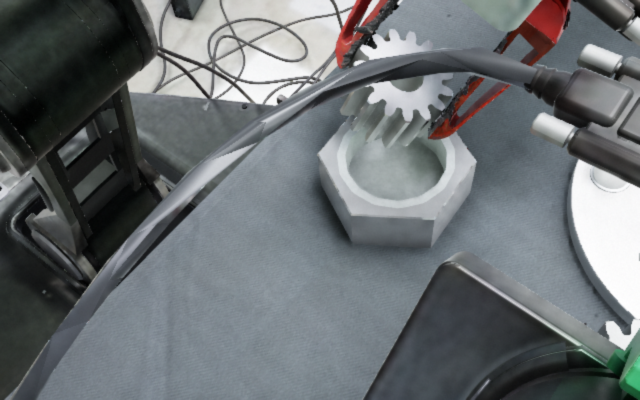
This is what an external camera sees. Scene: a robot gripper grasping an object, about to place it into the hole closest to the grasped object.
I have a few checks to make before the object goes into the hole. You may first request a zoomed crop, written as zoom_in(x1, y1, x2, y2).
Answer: zoom_in(310, 20, 530, 240)
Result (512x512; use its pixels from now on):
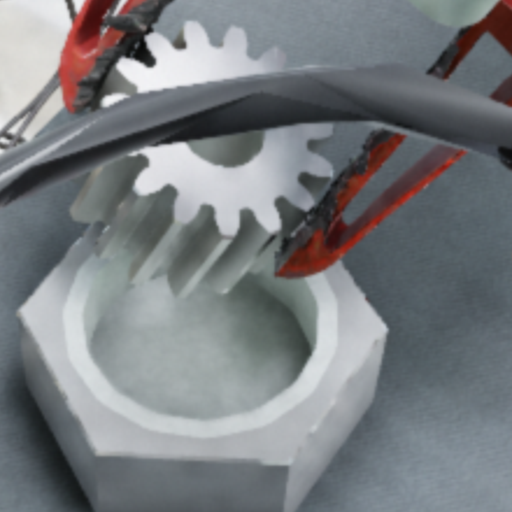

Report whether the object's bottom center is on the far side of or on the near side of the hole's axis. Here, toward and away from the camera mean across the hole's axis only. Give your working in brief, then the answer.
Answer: Bottom at x=174, y=194, hole at x=200, y=318
Gap along the axis ≈ 11.2 mm
Pushed straight in, it lands at x=173, y=231
Its miss has a component of 87.4 px to the far side
Scale that way ≈ 4.35 px/mm
Offset = 87.4 / 4.35 = 20.1 mm
Answer: far side

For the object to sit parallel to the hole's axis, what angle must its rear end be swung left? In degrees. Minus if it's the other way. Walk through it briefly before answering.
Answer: Bottom at x=174, y=194
20 mm back along its center line: x=211, y=141
If it were straight, that would be at x=174, y=122
The difference has a component of 36.8 px right
At about 5.77 px/mm, that's 36.8 / 5.77 = 6.4 mm
Its rear end leans asin(6.4 / 20) = 19° that way, so its bottom points left
Answer: +19

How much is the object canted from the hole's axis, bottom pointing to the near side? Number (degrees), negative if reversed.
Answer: -9
